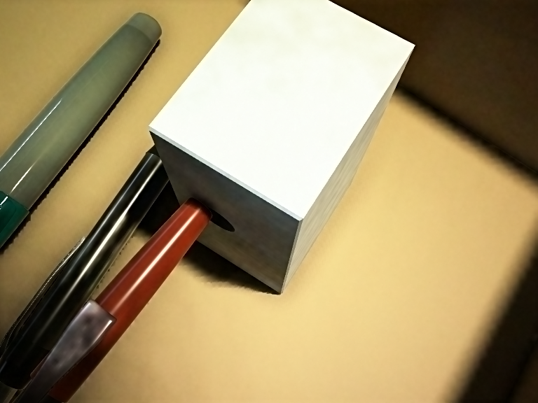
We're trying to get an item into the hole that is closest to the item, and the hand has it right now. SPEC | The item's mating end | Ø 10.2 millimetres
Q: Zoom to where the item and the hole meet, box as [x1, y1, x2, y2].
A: [80, 140, 290, 350]
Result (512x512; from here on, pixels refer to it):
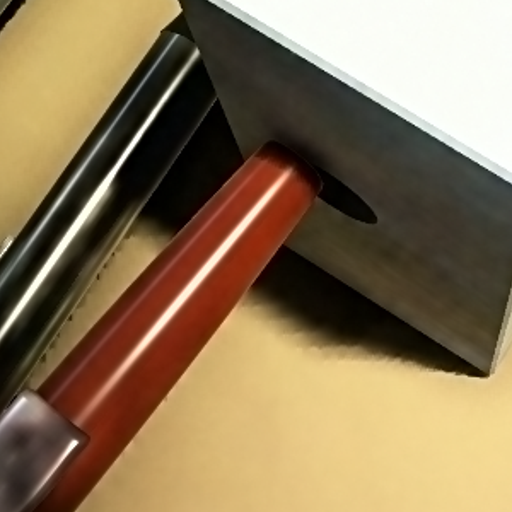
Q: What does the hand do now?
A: Swing the item's rear end 3.9 deg right and 2.2 deg closer to the camera, pivoting on its leading end. Shift the item 4.6 mm right and 6.1 mm farther from the camera. Then push it straight in.
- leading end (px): [297, 160]
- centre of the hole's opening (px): [329, 189]
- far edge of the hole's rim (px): [321, 199]
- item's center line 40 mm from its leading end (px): [38, 470]
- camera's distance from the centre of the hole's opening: 14.1 cm
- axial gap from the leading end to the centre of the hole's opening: 0.8 mm
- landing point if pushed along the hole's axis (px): [301, 155]
